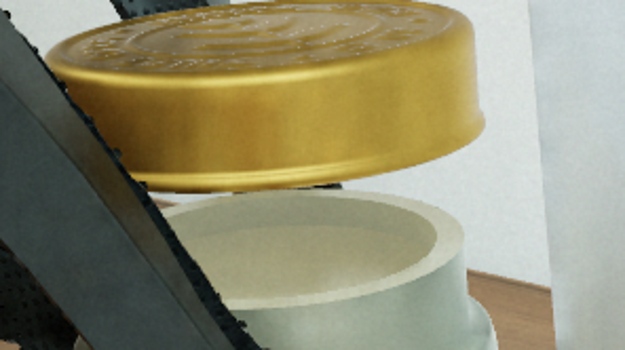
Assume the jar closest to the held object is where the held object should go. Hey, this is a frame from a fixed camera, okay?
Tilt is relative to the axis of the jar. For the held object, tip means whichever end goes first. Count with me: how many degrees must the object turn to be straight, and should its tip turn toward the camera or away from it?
3 degrees, away from the camera.
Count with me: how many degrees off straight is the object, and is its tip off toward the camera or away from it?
3 degrees, toward the camera.
